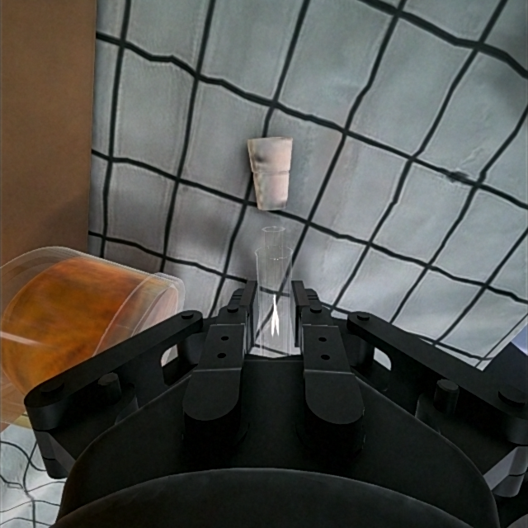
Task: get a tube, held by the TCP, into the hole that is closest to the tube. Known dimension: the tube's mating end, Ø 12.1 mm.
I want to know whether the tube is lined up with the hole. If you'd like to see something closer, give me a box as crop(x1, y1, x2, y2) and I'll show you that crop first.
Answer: crop(200, 150, 340, 290)
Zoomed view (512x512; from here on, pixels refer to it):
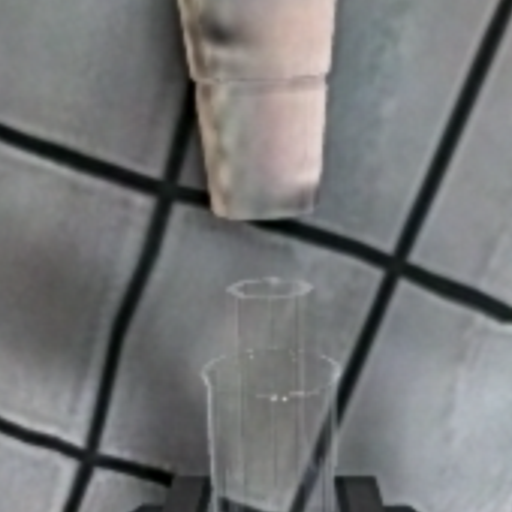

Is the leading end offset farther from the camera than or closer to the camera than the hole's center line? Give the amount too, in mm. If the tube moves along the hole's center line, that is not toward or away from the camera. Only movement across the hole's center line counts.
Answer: Unclear from this view: probably between 2 mm closer and 8 mm farther. A closer look or another angle would help.

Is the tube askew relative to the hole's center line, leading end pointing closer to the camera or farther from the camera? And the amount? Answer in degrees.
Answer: 1° farther

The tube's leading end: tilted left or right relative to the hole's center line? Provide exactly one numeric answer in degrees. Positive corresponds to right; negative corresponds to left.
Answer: 1

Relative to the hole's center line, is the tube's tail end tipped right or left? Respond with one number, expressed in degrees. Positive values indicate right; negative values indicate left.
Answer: -1

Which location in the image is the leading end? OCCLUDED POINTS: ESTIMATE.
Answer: [269, 288]

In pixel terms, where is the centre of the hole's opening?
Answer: [265, 210]

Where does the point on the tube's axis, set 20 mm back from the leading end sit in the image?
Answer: [272, 417]

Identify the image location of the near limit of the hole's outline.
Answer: [265, 219]

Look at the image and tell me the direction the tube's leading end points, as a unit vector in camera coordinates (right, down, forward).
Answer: [-0.03, -0.93, -0.36]

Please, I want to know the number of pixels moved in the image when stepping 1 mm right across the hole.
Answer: 7.1

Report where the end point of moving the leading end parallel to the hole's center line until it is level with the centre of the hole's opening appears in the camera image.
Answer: [266, 209]

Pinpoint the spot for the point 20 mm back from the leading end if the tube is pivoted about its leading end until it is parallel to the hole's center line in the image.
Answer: [274, 415]
